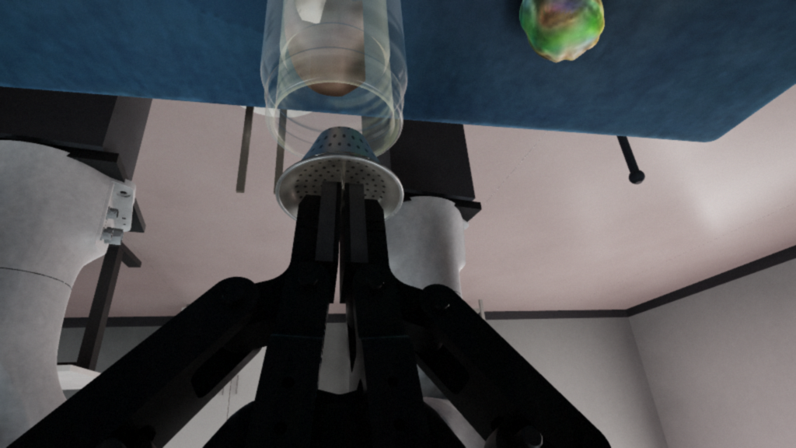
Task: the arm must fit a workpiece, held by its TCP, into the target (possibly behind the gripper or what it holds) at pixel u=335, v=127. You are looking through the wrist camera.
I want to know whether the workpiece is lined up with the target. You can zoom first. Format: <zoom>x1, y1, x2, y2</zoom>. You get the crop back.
<zoom>240, 10, 490, 260</zoom>
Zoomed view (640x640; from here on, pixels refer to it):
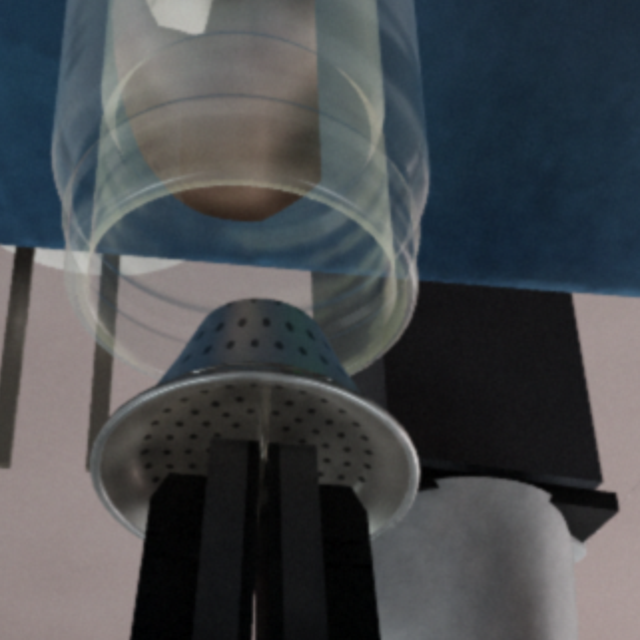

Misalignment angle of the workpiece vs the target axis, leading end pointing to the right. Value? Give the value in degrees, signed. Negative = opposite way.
1

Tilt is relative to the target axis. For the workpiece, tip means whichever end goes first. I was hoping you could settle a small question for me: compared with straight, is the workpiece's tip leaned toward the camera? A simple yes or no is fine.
No

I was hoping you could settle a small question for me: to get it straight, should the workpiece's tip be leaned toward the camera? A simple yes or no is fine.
Yes

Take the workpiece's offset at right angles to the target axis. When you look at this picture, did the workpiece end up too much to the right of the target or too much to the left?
right
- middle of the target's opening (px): (245, 301)
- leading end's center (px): (261, 345)
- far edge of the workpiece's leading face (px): (260, 390)
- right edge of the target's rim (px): (397, 306)
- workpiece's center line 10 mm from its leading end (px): (260, 393)
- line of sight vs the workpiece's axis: 46 degrees
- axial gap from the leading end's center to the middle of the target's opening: 8 mm
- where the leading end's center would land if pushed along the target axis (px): (260, 303)
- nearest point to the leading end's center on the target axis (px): (245, 343)
